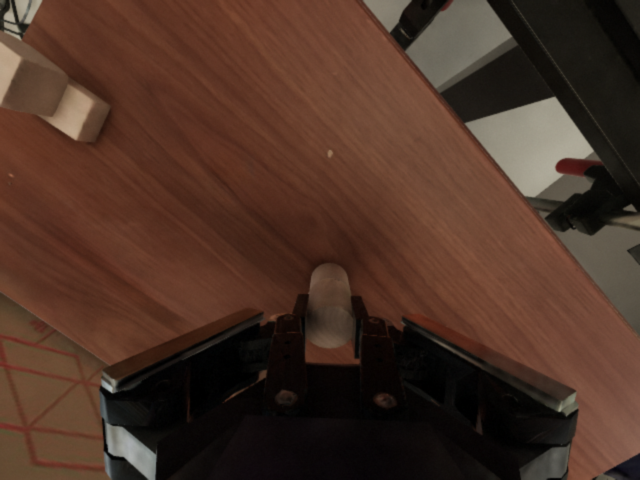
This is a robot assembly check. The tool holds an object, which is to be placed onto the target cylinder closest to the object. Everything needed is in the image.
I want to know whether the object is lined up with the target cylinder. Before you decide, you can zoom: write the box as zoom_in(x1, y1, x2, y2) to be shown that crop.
zoom_in(270, 240, 370, 340)
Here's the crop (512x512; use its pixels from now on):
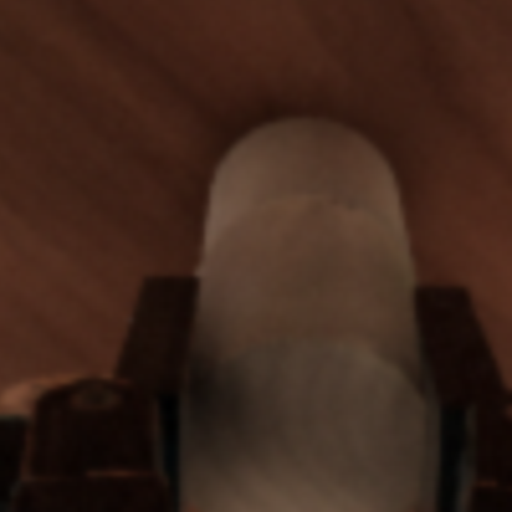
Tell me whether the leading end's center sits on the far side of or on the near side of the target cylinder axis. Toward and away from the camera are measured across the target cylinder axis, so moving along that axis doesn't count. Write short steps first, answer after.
Leading end at [305, 296], target cylinder at [307, 298]
Gap along the axis ≈ 4.3 mm
Pushed straight on, it lands at [305, 280]
Its miss has a component of 17.9 px to the near side
Scale that way ≈ 6.83 px/mm
Offset = 17.9 / 6.83 = 2.6 mm
So: Near side
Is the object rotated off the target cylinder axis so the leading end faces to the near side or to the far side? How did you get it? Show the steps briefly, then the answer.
Leading end at [305, 296]
20 mm back along its center line: [306, 391]
If it were straight, that would be at [309, 382]
The difference has a component of 9.3 px to the far side
At about 7.71 px/mm, that's 9.3 / 7.71 = 1.2 mm
Its rear end leans asin(1.2 / 20) = 3° that way, so its leading end points to the near side
So: Near side
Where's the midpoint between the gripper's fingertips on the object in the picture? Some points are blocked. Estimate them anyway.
[302, 355]
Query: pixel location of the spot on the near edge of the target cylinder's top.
[303, 196]
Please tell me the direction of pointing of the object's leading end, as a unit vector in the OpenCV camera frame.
[0.03, -0.34, 0.94]
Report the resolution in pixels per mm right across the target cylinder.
7.6
